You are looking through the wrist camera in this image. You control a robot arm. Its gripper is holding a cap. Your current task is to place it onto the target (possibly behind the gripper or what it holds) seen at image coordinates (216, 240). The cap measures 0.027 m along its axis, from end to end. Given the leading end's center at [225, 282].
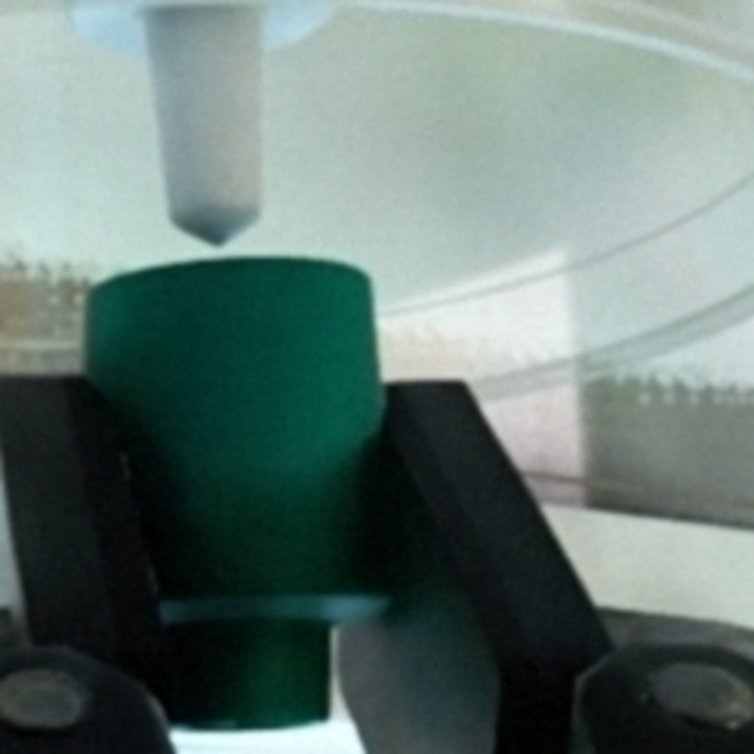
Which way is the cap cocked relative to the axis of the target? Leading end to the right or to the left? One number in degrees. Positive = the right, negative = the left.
2
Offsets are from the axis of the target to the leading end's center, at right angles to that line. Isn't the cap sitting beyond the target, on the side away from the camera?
Yes
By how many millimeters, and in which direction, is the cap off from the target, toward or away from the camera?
2 mm away from the camera
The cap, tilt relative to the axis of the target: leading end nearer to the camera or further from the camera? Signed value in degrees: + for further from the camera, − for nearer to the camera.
-4
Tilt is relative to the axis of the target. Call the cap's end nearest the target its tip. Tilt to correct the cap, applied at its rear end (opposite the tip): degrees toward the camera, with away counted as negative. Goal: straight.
4°
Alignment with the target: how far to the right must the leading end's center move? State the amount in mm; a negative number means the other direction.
0
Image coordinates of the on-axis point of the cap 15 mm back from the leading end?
[234, 522]
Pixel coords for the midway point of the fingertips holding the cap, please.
[217, 519]
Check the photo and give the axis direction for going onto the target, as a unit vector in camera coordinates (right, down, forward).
[-0.03, -0.93, 0.37]
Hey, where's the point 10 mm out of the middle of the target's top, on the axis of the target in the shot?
[226, 396]
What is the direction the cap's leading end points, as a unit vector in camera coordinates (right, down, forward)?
[-0.01, -0.95, 0.31]
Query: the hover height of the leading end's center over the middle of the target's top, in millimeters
2
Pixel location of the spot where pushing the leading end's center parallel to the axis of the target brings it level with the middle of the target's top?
[223, 247]
